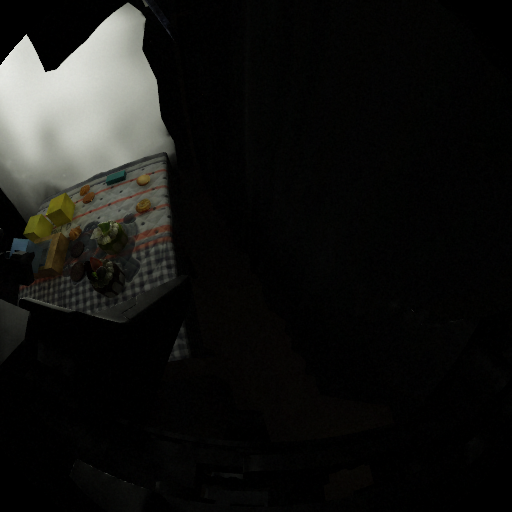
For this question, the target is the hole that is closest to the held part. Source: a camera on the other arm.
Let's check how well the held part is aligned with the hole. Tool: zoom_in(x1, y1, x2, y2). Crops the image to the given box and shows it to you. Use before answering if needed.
zoom_in(0, 220, 100, 320)
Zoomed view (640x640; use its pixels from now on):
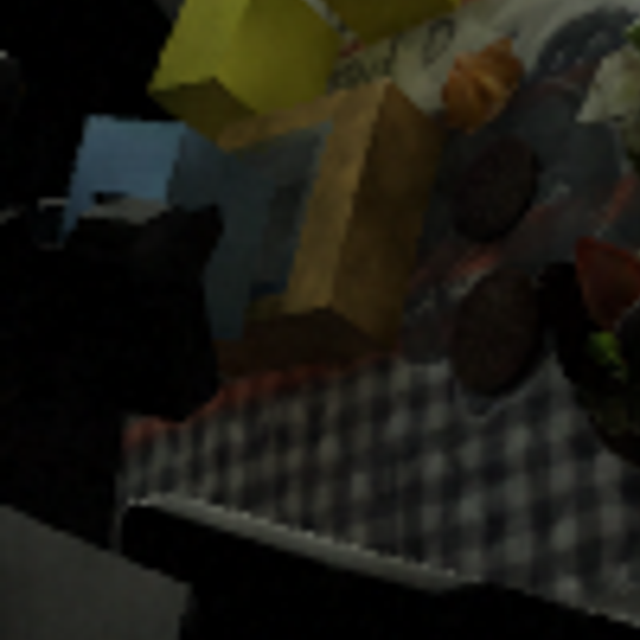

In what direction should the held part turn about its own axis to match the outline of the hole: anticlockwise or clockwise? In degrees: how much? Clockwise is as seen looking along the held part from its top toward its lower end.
8° anticlockwise

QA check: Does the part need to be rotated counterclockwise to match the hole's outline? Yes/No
Yes

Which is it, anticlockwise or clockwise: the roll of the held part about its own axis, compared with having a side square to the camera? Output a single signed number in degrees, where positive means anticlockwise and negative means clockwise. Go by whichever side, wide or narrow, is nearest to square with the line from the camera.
14

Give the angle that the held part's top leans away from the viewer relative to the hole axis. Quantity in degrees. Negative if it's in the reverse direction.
-14

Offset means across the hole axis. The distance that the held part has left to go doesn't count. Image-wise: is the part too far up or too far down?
Too far down

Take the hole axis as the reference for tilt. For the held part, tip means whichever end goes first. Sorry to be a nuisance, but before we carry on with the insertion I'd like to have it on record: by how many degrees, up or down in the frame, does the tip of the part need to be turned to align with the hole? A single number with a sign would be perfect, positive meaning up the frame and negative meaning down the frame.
-5°

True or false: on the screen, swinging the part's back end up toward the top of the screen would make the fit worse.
False
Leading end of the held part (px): (206, 256)
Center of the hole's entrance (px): (254, 216)
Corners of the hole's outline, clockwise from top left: (231, 160), (320, 134), (282, 278), (193, 298)
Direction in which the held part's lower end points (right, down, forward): [-0.25, 0.31, 0.92]

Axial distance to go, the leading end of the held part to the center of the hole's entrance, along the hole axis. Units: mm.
Can't tell exactly at this size: about 7 to 72 mm. A closer look would settle it.
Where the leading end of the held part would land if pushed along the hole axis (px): (231, 274)
